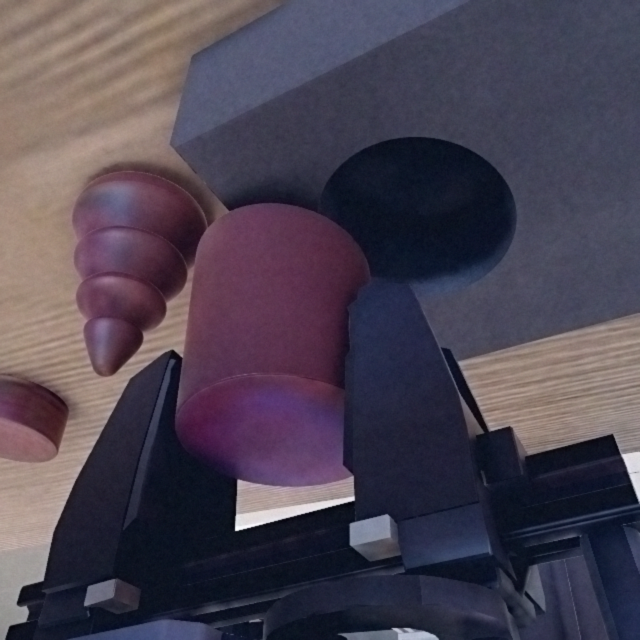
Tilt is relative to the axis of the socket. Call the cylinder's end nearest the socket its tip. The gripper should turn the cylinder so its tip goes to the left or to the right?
So the tip goes to the right.

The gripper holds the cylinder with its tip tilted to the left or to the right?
The tip is tilted to the left.

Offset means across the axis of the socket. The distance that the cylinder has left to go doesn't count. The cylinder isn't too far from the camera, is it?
Yes, it is.

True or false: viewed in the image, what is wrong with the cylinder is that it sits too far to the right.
False

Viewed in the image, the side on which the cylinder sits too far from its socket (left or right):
Left

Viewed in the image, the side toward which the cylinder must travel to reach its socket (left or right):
Right
